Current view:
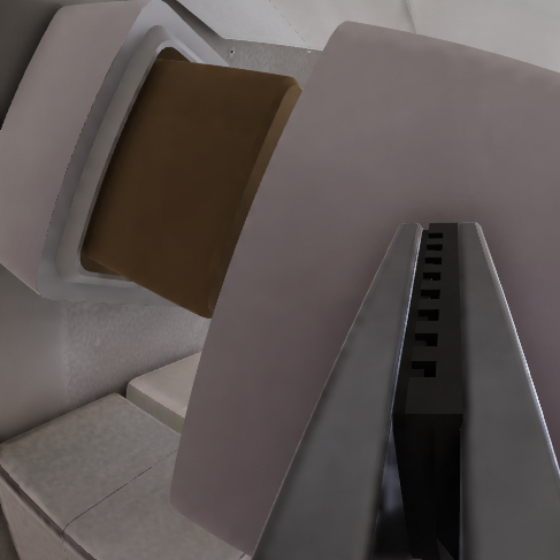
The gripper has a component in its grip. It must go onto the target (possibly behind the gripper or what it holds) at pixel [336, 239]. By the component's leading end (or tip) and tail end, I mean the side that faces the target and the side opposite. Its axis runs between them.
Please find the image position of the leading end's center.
(371, 295)

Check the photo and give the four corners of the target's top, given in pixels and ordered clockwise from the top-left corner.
(292, 72), (398, 206), (360, 317), (200, 318)

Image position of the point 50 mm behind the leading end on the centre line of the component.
(482, 337)

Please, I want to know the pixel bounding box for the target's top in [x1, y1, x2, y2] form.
[200, 72, 398, 318]

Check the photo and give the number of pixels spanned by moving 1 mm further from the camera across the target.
0.7

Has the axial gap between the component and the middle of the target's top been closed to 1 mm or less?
no

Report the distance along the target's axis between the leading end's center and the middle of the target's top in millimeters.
31.7 mm

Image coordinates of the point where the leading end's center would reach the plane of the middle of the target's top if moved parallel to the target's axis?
(306, 272)

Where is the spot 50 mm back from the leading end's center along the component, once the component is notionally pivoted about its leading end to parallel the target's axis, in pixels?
(483, 334)

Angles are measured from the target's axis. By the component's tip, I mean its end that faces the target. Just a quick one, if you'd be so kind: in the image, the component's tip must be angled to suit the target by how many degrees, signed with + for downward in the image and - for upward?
+2°

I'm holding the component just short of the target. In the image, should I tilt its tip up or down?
Down

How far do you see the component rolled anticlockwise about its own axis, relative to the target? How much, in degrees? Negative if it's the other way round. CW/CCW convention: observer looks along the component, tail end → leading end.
0

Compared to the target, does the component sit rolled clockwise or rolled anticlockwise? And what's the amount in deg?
0°

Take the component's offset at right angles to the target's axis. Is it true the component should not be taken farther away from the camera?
No

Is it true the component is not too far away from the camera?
Yes

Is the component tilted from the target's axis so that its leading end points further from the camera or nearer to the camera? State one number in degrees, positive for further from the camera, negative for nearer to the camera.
0

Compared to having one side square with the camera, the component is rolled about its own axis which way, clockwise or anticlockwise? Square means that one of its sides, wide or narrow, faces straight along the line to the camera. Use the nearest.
anticlockwise
